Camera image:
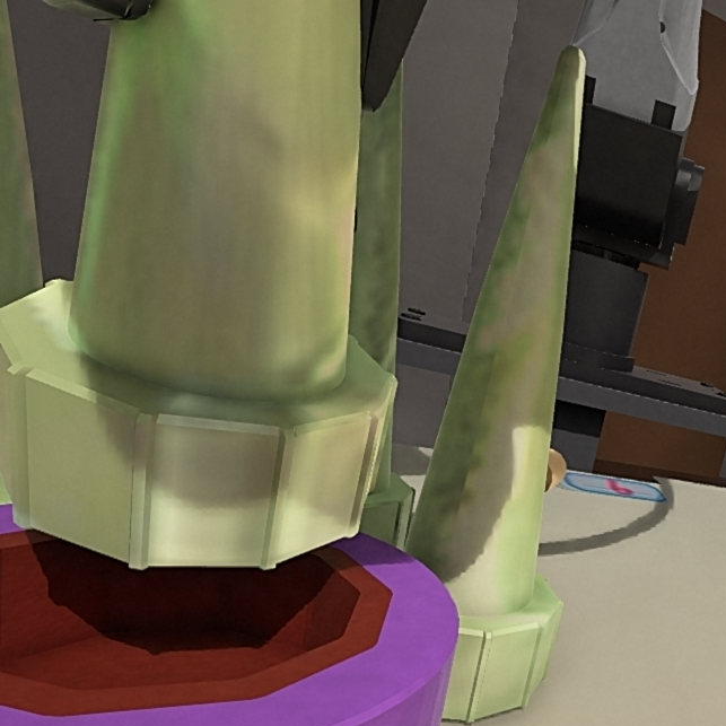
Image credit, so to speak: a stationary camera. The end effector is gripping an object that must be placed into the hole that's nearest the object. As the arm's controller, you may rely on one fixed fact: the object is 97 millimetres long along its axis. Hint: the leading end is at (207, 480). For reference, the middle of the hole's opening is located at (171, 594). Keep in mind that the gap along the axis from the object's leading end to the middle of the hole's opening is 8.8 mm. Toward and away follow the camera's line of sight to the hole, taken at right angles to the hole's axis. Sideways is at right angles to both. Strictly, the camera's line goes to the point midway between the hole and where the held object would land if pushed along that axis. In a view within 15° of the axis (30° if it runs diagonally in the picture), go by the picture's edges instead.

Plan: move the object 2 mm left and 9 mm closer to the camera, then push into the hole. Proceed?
Not yet. Tilt the object's top 14 degrees farther from the camera, pivoting on its leading end. Then make that move, and guide it straight in.
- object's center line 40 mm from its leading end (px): (245, 75)
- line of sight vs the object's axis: 57 degrees
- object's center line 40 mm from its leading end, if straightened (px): (245, 73)
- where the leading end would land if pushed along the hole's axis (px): (199, 555)
